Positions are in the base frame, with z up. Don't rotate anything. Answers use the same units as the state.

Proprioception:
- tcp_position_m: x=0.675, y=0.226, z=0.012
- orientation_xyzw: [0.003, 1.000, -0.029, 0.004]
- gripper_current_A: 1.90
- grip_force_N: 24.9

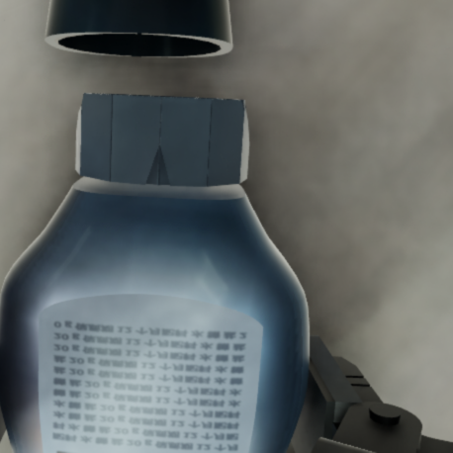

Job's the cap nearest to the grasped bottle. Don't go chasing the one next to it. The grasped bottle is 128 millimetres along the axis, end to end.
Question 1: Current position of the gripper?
x=0.675, y=0.226, z=0.012
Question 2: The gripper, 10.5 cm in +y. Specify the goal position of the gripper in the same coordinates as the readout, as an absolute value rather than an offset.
x=0.675, y=0.331, z=0.012
